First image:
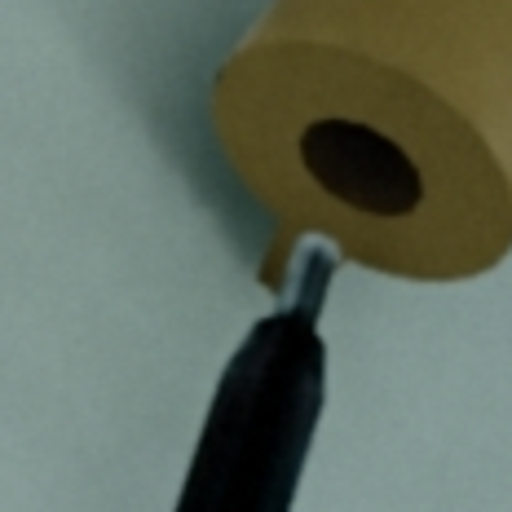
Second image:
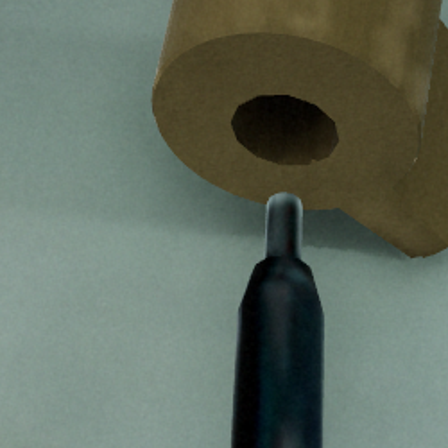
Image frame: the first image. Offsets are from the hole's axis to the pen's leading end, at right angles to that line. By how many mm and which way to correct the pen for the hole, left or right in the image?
0.7 mm left
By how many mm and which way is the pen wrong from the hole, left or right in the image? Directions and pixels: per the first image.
0.7 mm right
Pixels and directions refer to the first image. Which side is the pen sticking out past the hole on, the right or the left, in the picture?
right
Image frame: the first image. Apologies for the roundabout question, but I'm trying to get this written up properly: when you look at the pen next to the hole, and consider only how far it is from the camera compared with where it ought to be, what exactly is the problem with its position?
It's too far from the camera
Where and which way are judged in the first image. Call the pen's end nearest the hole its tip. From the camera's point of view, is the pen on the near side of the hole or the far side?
The far side.
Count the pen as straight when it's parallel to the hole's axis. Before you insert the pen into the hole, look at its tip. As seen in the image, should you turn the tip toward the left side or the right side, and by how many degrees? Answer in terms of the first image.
The right side, 12 degrees
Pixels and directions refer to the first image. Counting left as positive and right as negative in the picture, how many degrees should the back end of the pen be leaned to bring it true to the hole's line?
12°
